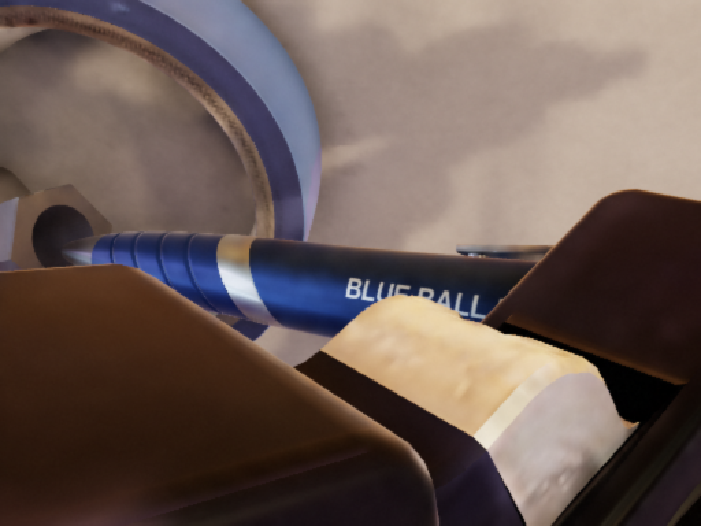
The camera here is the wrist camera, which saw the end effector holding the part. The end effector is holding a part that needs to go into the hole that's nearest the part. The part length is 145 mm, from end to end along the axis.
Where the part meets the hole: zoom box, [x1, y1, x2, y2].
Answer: [0, 120, 220, 340]
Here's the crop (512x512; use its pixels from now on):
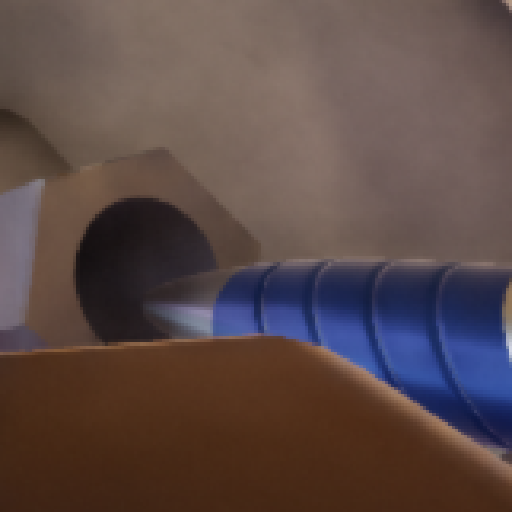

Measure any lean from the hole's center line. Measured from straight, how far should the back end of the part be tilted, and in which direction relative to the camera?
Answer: 5°, away from the camera

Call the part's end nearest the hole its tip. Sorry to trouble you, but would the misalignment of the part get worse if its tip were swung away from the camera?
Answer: Yes

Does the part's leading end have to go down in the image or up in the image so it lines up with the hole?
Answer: up

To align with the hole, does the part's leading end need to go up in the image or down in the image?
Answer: up

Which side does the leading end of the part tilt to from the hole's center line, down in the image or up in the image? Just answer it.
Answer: up

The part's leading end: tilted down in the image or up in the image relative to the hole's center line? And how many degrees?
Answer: 13° up
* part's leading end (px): (158, 304)
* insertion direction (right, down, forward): [-0.79, 0.15, 0.60]

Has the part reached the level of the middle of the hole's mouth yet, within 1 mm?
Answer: yes
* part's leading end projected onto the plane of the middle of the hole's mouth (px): (152, 306)
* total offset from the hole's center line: 2.0 mm
